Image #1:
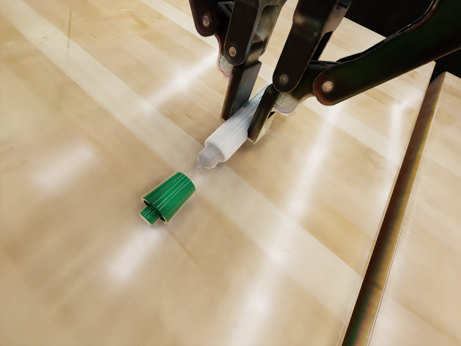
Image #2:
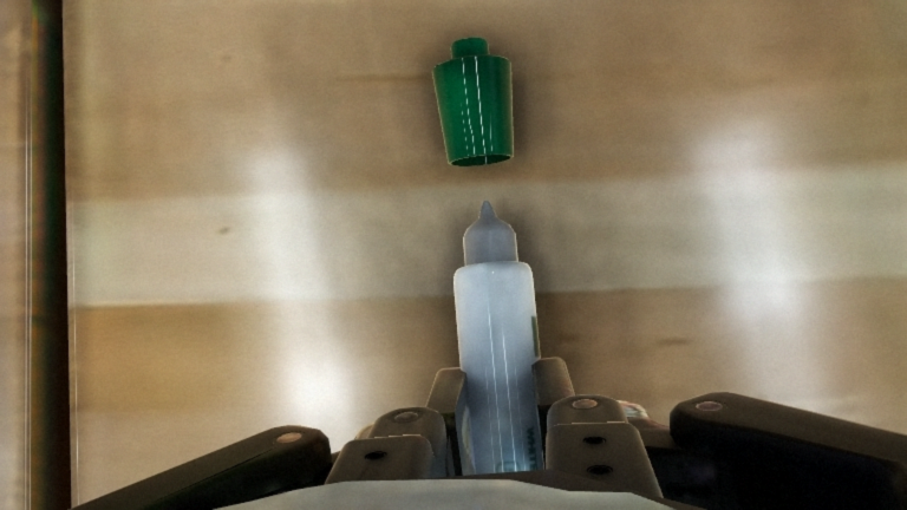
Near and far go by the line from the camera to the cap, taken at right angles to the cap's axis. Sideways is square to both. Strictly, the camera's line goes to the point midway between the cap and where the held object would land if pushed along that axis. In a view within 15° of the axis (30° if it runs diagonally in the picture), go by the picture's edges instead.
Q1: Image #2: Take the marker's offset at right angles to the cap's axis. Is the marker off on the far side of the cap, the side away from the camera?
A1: No
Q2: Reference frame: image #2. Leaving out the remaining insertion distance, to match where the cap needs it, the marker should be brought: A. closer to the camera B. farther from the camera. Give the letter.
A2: B
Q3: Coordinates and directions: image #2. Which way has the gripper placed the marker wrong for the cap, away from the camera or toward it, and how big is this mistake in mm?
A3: Toward the camera, 2 mm.
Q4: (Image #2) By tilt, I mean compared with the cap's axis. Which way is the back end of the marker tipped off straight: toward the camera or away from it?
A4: The back end is tipped toward the camera.
